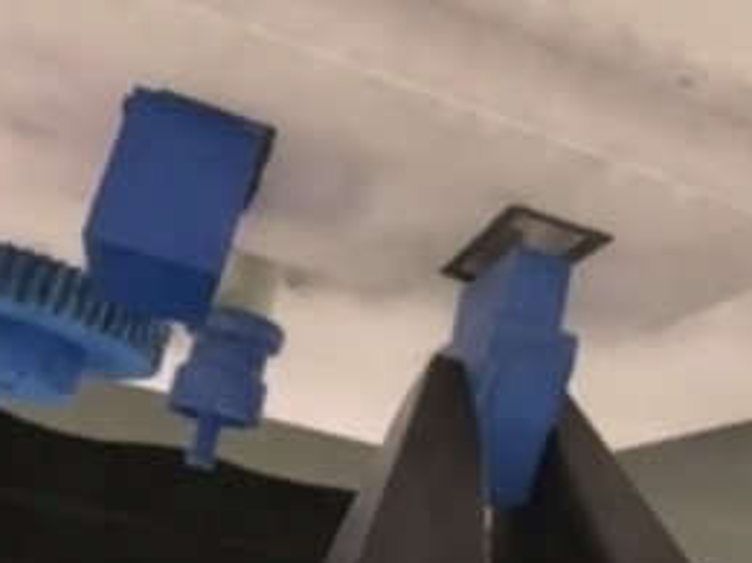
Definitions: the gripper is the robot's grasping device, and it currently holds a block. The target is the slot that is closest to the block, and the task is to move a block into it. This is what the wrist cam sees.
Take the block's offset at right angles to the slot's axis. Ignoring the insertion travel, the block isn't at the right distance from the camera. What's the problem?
It's too far from the camera.
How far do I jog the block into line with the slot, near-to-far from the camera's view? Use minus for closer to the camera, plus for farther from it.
-4.2 mm
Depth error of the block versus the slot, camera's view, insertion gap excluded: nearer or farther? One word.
farther
